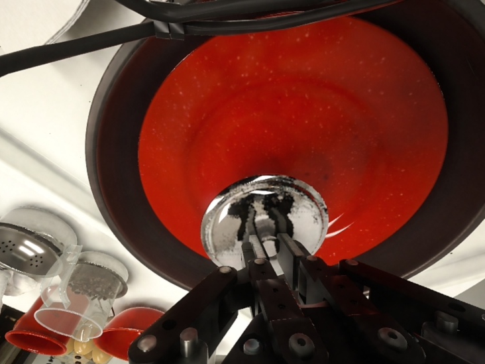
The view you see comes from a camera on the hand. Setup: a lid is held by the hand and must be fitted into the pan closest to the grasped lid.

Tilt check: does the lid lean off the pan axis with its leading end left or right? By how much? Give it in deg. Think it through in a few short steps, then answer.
Leading end at [264, 231]
10 mm back along its center line: [267, 240]
If it were straight, that would be at [265, 242]
The difference has a component of 2.2 px right
At about 1.39 px/mm, that's 2.2 / 1.39 = 1.6 mm
Its back end leans asin(1.6 / 10) = 9° that way, so its leading end points left
Answer: Left, 9°
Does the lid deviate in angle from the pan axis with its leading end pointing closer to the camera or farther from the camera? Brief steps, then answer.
Leading end at [264, 231]
10 mm back along its center line: [267, 240]
If it were straight, that would be at [265, 242]
The difference has a component of 1.2 px closer to the camera
At about 0.93 px/mm, that's 1.2 / 0.93 = 1.3 mm
Its back end leans asin(1.3 / 10) = 7° that way, so its leading end points farther from the camera
Answer: Farther
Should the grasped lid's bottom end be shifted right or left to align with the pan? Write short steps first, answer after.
Leading end at [264, 231], pan at [279, 217]
Gap along the axis ≈ 18.7 mm
Pushed straight in, it lands at [263, 215]
Its miss has a component of 15.4 px left
Scale that way ≈ 1.23 px/mm
Offset = 15.4 / 1.23 = 12.5 mm
Answer: Right
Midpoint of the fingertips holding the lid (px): [267, 247]
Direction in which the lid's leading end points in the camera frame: [-0.06, -0.47, 0.88]
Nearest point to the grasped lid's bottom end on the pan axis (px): [281, 234]
